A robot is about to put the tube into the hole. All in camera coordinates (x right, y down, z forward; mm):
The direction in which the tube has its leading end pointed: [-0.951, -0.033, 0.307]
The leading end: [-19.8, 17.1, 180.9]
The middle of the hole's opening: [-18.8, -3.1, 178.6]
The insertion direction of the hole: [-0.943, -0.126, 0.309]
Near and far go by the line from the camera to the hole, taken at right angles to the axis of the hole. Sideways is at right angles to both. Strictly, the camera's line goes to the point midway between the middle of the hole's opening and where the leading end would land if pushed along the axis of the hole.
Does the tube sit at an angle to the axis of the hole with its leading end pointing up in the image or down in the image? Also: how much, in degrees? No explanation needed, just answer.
5 deg down
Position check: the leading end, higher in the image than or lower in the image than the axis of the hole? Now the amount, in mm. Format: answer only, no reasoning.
20.0 mm lower
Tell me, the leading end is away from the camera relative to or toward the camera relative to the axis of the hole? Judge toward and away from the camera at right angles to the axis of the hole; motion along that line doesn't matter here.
Away
